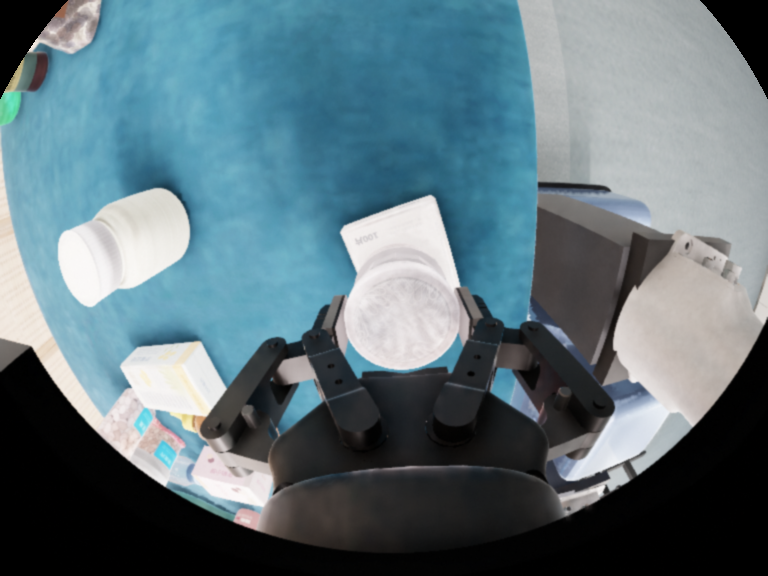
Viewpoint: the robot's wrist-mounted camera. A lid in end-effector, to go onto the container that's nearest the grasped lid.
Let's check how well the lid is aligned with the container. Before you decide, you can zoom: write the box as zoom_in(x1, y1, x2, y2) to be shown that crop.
zoom_in(330, 210, 530, 410)
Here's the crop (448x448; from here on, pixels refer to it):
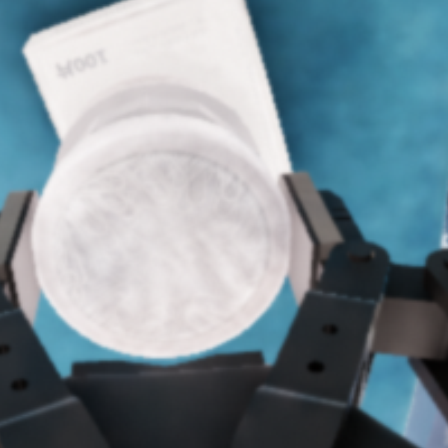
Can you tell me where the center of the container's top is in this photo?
(160, 197)
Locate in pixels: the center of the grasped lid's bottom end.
(161, 235)
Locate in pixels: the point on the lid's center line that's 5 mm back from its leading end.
(162, 244)
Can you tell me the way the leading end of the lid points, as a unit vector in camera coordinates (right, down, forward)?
[0.03, -0.36, 0.93]
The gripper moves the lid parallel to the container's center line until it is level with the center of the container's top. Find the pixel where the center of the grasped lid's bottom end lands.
(156, 189)
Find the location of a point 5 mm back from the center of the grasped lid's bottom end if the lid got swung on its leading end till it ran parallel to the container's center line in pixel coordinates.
(162, 245)
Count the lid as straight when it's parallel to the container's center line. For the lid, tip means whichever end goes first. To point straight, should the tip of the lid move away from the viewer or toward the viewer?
toward
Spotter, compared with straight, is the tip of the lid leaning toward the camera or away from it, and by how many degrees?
Away from the camera, 5°
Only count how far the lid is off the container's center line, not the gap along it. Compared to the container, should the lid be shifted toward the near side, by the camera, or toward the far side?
Toward the far side, 3 mm.
